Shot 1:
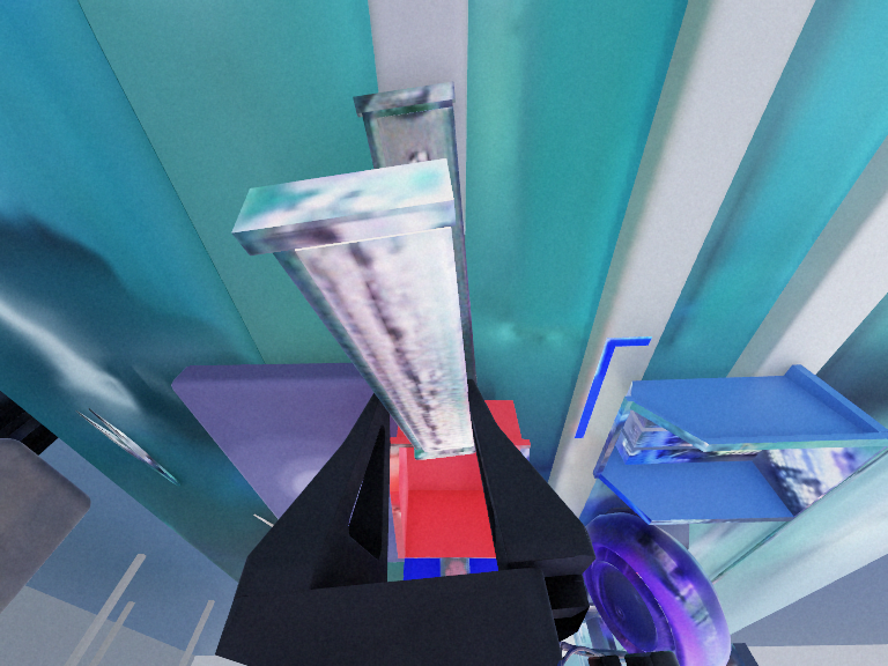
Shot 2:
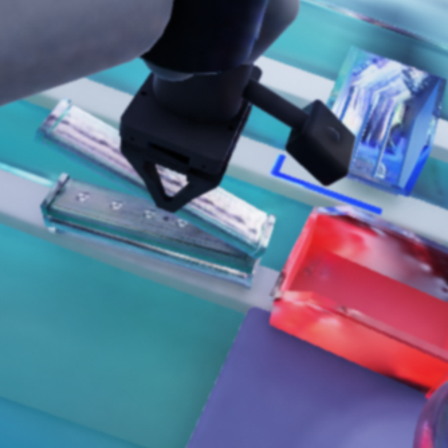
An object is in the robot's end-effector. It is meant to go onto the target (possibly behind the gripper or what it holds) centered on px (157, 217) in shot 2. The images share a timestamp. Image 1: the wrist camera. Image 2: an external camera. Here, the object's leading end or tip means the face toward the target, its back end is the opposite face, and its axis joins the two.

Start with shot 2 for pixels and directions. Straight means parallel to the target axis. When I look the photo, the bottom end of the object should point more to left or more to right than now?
right
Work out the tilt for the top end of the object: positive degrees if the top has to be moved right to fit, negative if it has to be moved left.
-20°
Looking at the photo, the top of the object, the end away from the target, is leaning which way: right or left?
right
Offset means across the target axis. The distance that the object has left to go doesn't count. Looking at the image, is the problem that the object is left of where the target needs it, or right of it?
It's right of it.
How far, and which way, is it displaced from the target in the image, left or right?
4.0 mm right
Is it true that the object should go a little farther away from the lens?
Yes
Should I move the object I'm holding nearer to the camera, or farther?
I should move it farther.
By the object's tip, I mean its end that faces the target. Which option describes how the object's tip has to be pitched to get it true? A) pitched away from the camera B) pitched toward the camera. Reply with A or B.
B
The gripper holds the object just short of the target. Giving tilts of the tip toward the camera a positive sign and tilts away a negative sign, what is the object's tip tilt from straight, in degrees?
-5°
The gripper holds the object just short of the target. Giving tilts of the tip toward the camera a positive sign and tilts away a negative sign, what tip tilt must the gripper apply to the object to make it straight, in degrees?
+5°
